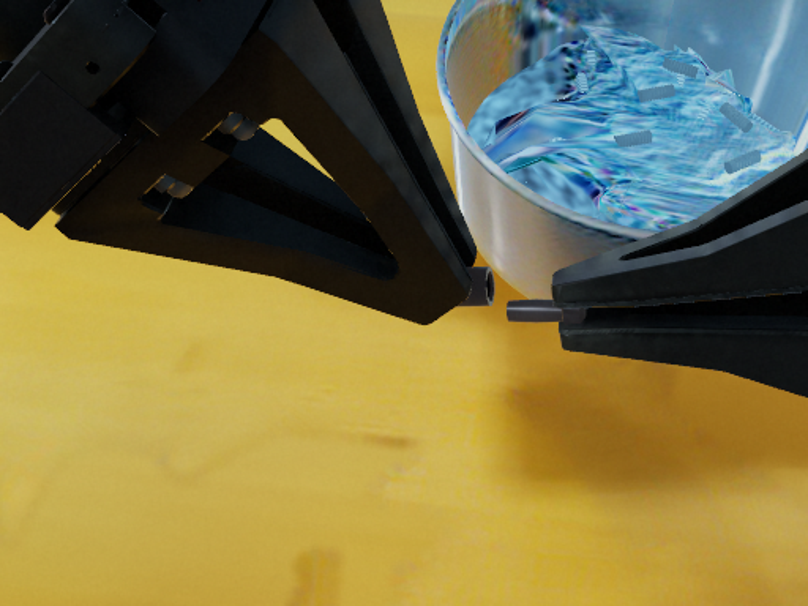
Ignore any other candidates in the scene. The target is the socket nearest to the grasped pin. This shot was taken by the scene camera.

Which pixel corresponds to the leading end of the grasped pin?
(509, 311)

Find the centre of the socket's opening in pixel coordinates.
(490, 286)

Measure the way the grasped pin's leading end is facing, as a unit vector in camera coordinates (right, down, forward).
[-0.94, 0.01, 0.35]

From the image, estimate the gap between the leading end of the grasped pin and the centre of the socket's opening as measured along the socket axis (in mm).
3.5

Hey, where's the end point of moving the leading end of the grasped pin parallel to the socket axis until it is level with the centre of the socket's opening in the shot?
(493, 311)

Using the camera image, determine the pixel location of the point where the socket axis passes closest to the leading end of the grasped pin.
(506, 285)

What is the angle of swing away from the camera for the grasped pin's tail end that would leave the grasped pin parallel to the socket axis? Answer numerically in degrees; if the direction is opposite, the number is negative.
+3.5

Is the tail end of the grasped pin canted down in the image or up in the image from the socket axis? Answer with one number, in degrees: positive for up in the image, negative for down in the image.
-0.9

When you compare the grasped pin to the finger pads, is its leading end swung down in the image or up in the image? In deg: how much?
4.3° up
